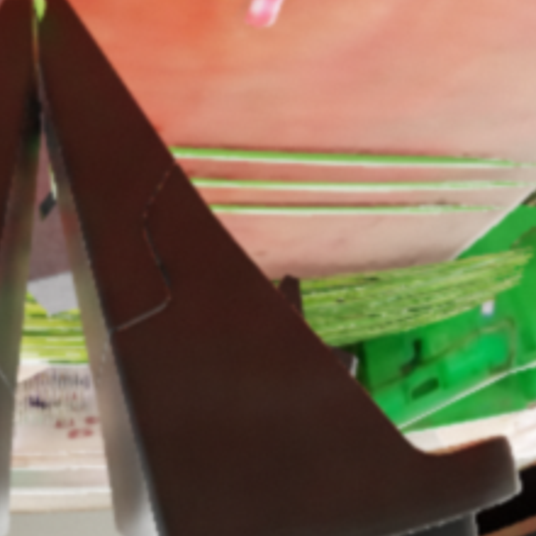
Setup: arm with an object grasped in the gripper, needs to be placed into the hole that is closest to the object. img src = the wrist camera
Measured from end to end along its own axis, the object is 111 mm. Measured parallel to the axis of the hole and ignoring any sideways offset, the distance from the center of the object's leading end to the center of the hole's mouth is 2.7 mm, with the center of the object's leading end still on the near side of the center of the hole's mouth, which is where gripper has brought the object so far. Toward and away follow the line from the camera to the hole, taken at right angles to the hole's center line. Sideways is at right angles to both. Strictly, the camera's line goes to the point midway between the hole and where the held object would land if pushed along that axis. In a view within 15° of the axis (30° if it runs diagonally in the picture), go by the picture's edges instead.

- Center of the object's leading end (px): (55, 196)
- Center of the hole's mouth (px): (47, 204)
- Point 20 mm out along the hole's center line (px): (21, 165)
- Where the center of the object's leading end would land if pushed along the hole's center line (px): (58, 201)
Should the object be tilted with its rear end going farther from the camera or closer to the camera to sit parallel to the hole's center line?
Farther
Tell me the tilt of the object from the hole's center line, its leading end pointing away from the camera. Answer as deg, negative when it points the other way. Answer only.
20.3
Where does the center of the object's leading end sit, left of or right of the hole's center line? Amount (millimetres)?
Right, 2.8 mm
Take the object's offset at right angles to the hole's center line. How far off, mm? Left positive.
-2.8 mm
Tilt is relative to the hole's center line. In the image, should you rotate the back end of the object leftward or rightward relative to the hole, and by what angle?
Leftward, 6.6°
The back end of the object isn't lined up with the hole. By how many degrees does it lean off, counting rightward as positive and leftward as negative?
+6.6°
